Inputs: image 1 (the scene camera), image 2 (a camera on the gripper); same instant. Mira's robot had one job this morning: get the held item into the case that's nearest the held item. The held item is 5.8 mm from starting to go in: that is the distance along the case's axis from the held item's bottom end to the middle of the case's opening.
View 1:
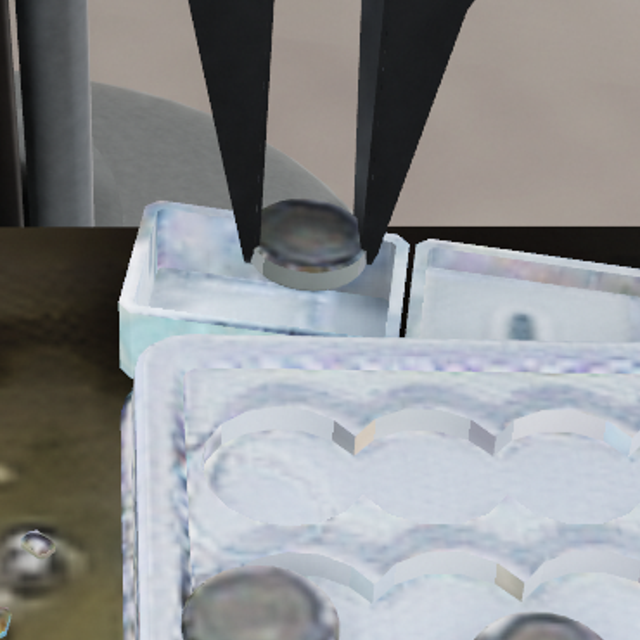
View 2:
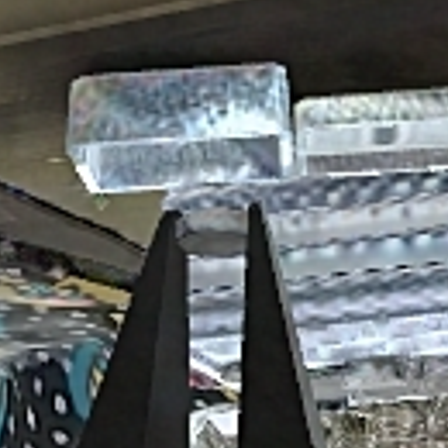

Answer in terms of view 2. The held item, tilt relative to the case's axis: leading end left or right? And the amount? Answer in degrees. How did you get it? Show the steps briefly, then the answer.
Leading end at (219, 218)
10 mm back along its center line: (221, 304)
If it were straight, that would be at (222, 305)
The difference has a component of 1.0 px left
At about 8.36 px/mm, that's 1.0 / 8.36 = 0.1 mm
Its back end leans asin(0.1 / 10) = 1° that way, so its leading end points right
=> Right, 1 degree

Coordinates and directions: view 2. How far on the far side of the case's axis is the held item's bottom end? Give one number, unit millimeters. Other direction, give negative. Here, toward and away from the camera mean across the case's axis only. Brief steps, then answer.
View 2: leading end at (219, 218), case at (185, 163)
View 1: leading end at (307, 259), case at (269, 272)
Let g be the gap along the axis, d the offset away from view 2's camera, and s the offset to the right in view 2
s ≈ 4.2 mm
In view 2 it looks 6.8 mm out along the axis: 0.94 g + 0.34 d - 0.01 s = 6.8
In view 1 it looks 1.6 mm out along the axis: 0.77 g - 0.62 d - 0.1 s = 1.6
Solving: g = 5.8 mm, d = 4.0 mm
=> 4.0

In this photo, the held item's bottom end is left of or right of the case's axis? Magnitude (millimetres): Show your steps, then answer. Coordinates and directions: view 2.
Leading end at (219, 218), case at (185, 163)
Gap along the axis ≈ 5.8 mm
Pushed straight in, it lands at (218, 173)
Its miss has a component of 32.7 px right
Scale that way ≈ 7.73 px/mm
Offset = 32.7 / 7.73 = 4.2 mm
=> Right, 4.2 mm
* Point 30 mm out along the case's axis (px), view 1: (285, 1)
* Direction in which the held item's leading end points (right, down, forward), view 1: [-0.14, 0.65, 0.74]
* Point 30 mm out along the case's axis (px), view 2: (187, 447)
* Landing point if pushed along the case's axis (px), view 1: (303, 305)

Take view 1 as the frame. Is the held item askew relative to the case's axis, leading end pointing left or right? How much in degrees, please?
0 degrees

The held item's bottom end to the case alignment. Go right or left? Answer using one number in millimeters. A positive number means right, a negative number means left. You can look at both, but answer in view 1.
-3.6

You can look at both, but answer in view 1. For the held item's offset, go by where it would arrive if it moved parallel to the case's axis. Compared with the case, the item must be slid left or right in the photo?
Left
